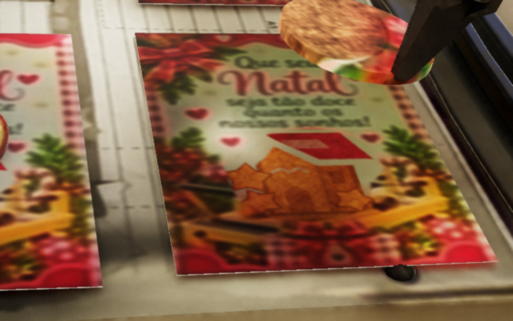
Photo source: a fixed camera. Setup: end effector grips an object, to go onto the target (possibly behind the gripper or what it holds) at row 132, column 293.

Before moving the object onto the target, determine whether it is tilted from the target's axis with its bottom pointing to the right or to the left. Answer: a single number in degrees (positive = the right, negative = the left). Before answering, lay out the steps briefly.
Bottom at (354, 43)
10 mm back along its center line: (363, 17)
If it were straight, that would be at (359, 17)
The difference has a component of 3.9 px to the right
At about 3.06 px/mm, that's 3.9 / 3.06 = 1.3 mm
Its back end leans asin(1.3 / 10) = 7° that way, so its bottom points to the left
Final answer: -7

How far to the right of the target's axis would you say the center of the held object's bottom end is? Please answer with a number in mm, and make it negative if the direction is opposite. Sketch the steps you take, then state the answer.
Bottom at (354, 43), target at (293, 132)
Gap along the axis ≈ 38.1 mm
Pushed straight on, it lands at (337, 139)
Its miss has a component of 44.0 px to the right
Scale that way ≈ 2.84 px/mm
Offset = 44.0 / 2.84 = 15.5 mm
Final answer: 15.5

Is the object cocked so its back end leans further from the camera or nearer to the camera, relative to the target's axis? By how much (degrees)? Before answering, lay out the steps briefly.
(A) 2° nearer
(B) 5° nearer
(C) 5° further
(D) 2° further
Bottom at (354, 43)
10 mm back along its center line: (363, 17)
If it were straight, that would be at (359, 17)
The difference has a component of 0.6 px further from the camera
At about 1.34 px/mm, that's 0.6 / 1.34 = 0.4 mm
Its back end leans asin(0.4 / 10) = 2° that way, so its bottom points nearer to the camera
Final answer: D
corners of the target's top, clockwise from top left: (133, 30), (375, 34), (501, 265), (175, 274)
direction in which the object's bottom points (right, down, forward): [-0.24, 0.82, 0.52]
